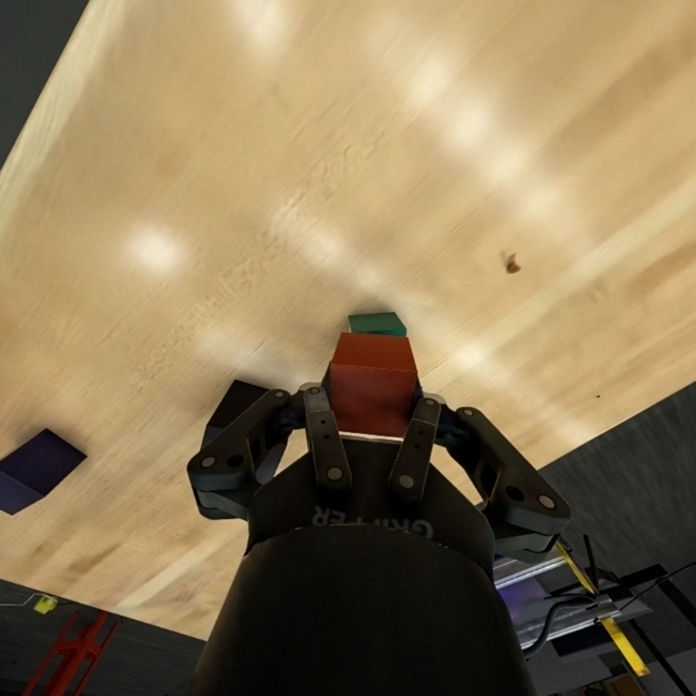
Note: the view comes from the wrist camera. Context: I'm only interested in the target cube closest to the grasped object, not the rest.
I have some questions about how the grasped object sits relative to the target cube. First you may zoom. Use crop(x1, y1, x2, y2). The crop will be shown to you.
crop(280, 290, 430, 440)
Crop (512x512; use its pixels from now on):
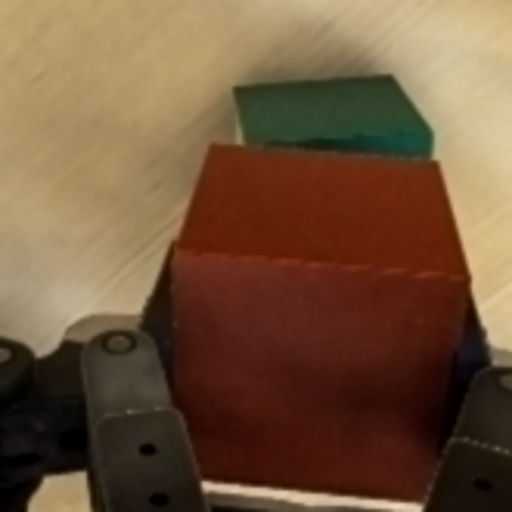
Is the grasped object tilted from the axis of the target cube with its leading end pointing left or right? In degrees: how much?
9° right
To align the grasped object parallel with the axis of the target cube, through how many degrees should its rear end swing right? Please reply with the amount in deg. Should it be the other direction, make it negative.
+9
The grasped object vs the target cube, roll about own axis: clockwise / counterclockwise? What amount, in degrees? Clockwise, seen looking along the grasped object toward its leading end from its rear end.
6° clockwise
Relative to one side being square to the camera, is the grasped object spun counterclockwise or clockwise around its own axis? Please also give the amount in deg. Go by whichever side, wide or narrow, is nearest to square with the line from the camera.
3° clockwise
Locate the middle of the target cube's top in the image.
(339, 223)
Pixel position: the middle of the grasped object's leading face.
(313, 251)
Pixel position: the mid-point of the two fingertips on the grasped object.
(312, 286)
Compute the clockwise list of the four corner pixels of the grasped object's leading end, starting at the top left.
(208, 141), (440, 158), (410, 352), (202, 333)
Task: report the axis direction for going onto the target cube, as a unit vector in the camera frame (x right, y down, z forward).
[-0.06, -0.42, 0.90]
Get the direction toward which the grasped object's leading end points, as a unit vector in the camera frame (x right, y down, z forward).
[0.10, -0.42, 0.90]
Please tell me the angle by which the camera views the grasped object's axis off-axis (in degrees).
28
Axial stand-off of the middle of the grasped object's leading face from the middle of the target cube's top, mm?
13.1 mm
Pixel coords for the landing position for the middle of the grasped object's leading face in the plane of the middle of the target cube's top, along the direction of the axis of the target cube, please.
(306, 225)
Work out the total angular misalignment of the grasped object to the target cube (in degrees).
9
